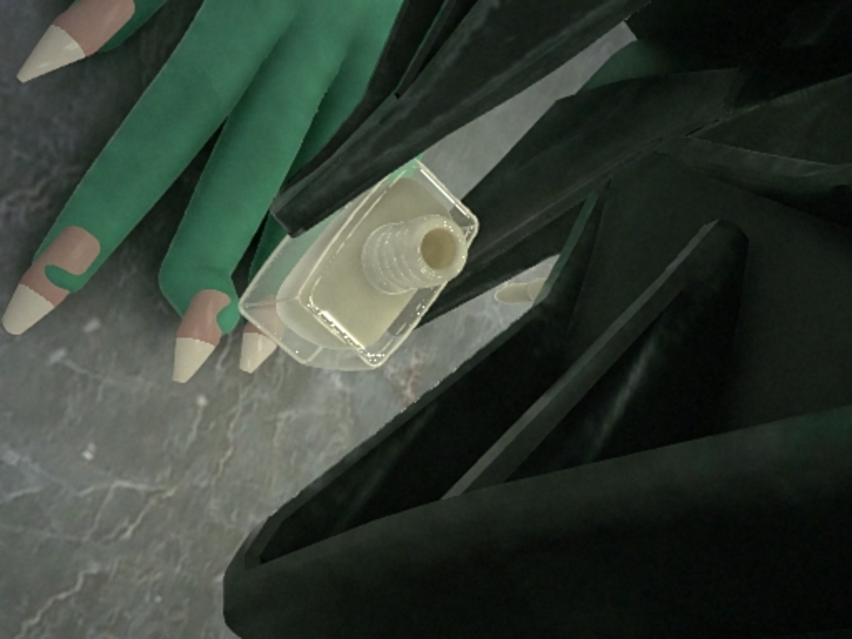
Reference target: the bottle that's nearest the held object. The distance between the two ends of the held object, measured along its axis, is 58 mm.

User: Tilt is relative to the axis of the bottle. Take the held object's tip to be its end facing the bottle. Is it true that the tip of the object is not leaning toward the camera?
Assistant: Yes
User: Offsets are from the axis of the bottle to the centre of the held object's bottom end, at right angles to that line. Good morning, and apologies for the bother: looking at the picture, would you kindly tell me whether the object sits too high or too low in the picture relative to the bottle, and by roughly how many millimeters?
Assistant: Too low, by 9.2 mm
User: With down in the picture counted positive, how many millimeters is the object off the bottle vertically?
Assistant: 9.2 mm
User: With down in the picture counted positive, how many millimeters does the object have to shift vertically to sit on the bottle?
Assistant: -9.2 mm
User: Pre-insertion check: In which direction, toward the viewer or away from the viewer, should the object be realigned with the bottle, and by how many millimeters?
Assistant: Toward the viewer, 9.0 mm
